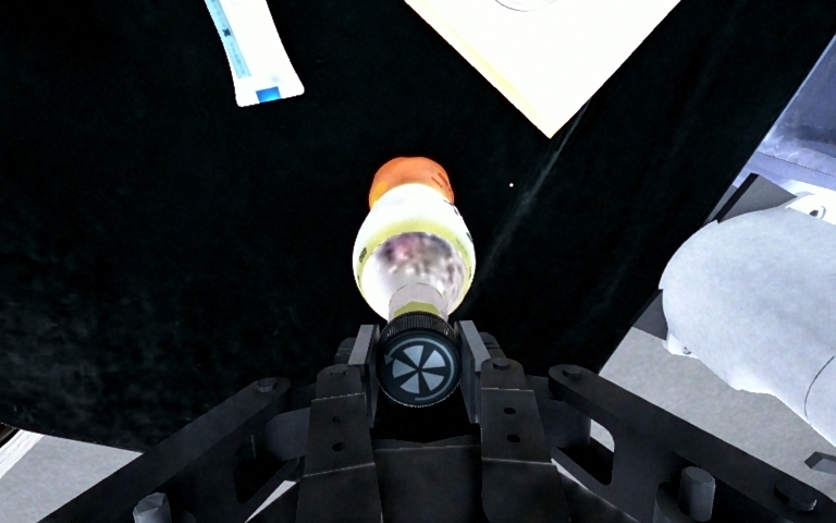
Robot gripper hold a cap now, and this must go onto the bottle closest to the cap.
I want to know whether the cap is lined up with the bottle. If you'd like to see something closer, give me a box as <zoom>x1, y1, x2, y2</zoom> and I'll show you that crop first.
<zoom>350, 280, 480, 410</zoom>
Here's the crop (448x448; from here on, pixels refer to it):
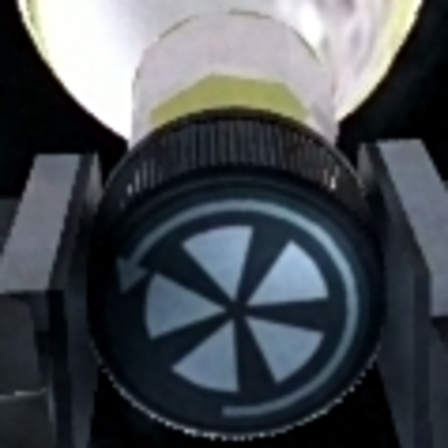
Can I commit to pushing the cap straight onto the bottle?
No. Tilt the cap's tail end 11.5 deg away from the camera, pivoting on its leading end. Shift the cap 3 mm towards the camera. Then push it straight on.
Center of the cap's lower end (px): [233, 236]
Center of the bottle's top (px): [232, 152]
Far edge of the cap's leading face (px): [239, 359]
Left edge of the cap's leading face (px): [94, 243]
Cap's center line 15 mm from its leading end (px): [236, 304]
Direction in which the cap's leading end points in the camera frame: [-0.02, -0.25, 0.97]
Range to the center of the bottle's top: 16.3 cm
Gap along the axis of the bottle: 12 mm
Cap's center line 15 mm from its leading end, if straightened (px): [237, 328]
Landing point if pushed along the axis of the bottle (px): [230, 174]
